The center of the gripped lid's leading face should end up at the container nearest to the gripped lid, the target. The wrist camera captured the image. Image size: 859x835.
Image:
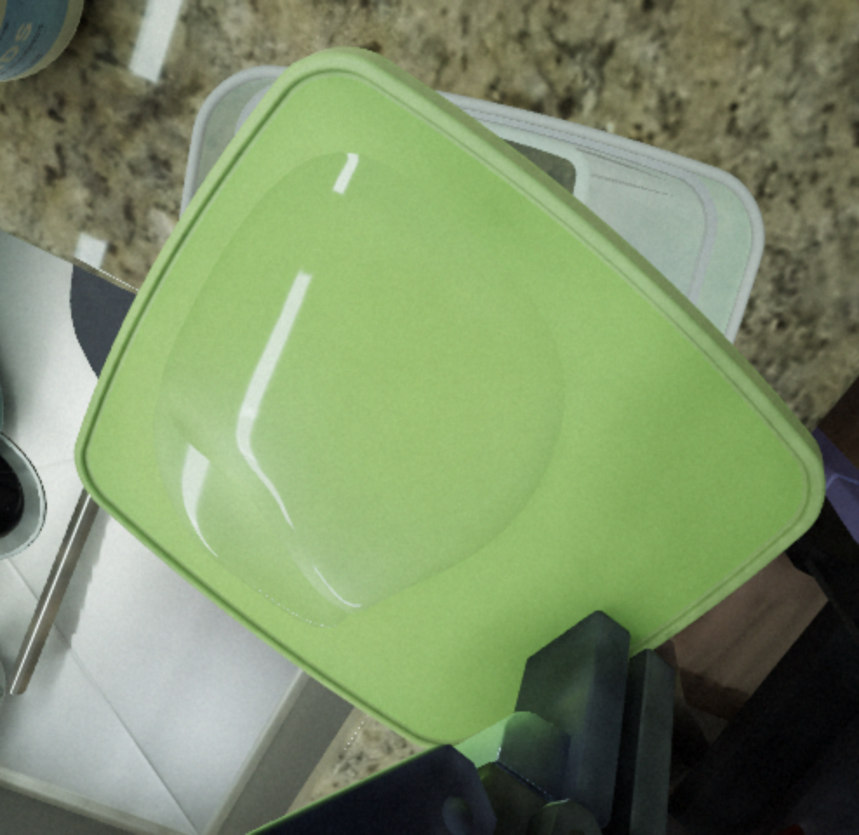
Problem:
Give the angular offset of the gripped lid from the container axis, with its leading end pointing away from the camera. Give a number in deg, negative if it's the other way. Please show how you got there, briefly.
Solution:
Leading end at (405, 465)
10 mm back along its center line: (387, 496)
If it were straight, that would be at (400, 494)
The difference has a component of 3.7 px away from the camera
At about 5.02 px/mm, that's 3.7 / 5.02 = 0.7 mm
Its rear end leans asin(0.7 / 10) = 4° that way, so its leading end points towards the camera
Answer: -4
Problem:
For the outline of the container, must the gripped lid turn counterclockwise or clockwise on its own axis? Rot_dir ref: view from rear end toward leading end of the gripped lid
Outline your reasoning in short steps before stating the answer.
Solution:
Across its leading end, its midline runs from (160, 268) to (629, 646)
Matched to the container, that would run from (134, 376) to (704, 564)
So it's rolled about 25° clockwise
Answer: Counterclockwise
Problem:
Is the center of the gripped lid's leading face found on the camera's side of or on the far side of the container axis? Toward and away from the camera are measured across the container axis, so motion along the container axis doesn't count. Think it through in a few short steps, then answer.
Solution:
Leading end at (405, 465), container at (435, 393)
Gap along the axis ≈ 16.0 mm
Pushed straight on, it lands at (410, 426)
Its miss has a component of 36.4 px away from the camera
Scale that way ≈ 4.56 px/mm
Offset = 36.4 / 4.56 = 8.0 mm
Answer: Far side
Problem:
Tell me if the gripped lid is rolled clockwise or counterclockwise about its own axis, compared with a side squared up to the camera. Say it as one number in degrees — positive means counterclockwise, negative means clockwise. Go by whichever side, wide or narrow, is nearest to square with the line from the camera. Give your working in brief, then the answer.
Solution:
Across its leading end, its midline runs from (160, 268) to (629, 646)
Square to the camera, that would run from (141, 317) to (668, 614)
So it's rolled about 12° clockwise
Answer: -12
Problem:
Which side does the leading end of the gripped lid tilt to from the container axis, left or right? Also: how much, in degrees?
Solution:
Right, 12°
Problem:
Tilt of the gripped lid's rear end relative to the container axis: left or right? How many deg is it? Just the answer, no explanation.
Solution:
Left, 12°
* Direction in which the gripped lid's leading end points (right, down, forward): [0.26, -0.46, 0.85]
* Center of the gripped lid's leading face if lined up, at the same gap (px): (432, 429)
